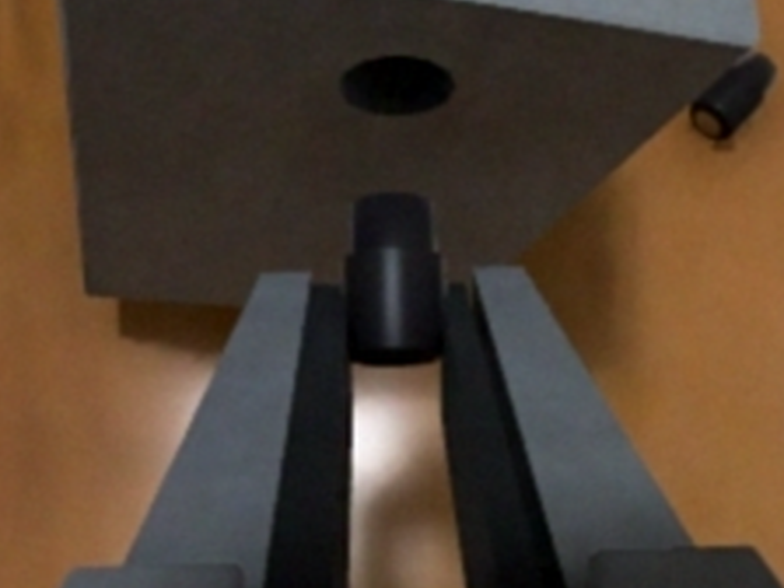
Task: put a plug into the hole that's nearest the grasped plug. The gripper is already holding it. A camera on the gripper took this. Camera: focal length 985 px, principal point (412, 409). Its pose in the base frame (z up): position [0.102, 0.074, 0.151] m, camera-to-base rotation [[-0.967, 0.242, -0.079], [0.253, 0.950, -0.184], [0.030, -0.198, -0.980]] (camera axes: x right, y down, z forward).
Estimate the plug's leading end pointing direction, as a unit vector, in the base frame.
[-0.23, -0.97, 0.11]

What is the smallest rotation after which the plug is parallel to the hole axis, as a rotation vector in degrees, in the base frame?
[6, -1, 0]

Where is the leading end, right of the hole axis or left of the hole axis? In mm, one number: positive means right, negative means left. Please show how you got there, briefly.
Leading end at (392, 204), hole at (396, 87)
Gap along the axis ≈ 9.8 mm
Pushed straight in, it lands at (390, 90)
Its miss has a component of 6.6 px left
Scale that way ≈ 12.39 px/mm
Offset = 6.6 / 12.39 = 0.5 mm
So: -0.5

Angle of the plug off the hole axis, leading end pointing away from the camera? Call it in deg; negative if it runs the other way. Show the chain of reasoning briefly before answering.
If it were straight, the plug would be seen about 67° from end-on
It's seen about 73° from end-on
Its tail end leans 73 - 67 = 6° away from the camera, so its leading end points towards the camera
So: -6
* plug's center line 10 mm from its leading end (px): (394, 330)
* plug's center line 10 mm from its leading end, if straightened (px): (393, 326)
